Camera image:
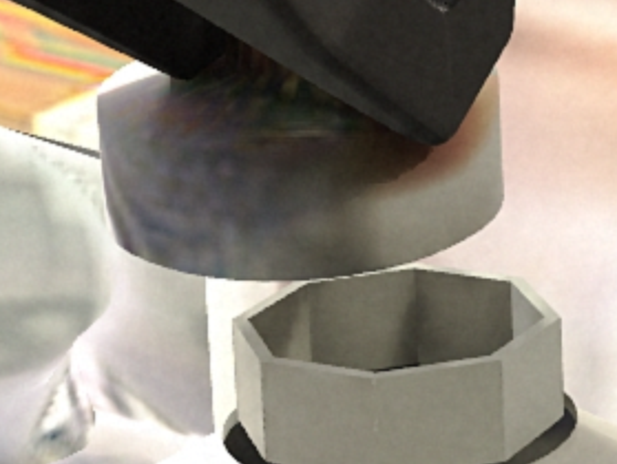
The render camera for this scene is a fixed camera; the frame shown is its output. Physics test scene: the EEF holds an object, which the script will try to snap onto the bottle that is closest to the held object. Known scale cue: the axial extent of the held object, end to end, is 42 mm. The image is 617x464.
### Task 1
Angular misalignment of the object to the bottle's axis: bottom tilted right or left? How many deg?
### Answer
right, 0.7°

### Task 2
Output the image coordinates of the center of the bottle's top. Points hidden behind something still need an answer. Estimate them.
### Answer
(395, 317)

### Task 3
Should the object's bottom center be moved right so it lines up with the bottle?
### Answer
yes

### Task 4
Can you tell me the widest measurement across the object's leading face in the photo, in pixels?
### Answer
398 px

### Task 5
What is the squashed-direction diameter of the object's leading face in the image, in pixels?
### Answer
136 px

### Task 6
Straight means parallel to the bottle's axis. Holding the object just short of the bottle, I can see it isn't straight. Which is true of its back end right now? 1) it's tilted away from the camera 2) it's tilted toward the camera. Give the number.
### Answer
2

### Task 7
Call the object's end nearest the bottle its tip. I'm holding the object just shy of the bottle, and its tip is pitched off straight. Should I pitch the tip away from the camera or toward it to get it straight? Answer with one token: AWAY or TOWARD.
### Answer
TOWARD

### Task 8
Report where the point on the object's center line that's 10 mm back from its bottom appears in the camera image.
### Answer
(300, 112)

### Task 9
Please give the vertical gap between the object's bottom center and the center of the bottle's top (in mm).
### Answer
12 mm

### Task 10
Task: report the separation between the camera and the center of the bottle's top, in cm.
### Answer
31.4 cm

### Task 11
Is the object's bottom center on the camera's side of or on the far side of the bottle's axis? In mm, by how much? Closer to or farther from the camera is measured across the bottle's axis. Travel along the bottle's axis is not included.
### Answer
camera's side, 4 mm

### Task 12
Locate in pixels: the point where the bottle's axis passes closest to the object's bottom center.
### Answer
(390, 195)

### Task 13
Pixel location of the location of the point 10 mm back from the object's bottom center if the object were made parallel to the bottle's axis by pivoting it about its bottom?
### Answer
(301, 111)

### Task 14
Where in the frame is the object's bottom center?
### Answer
(306, 213)

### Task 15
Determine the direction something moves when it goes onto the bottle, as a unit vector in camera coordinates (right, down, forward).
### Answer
[0.02, 0.97, 0.24]

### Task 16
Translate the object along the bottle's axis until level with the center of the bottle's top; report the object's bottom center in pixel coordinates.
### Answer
(312, 336)
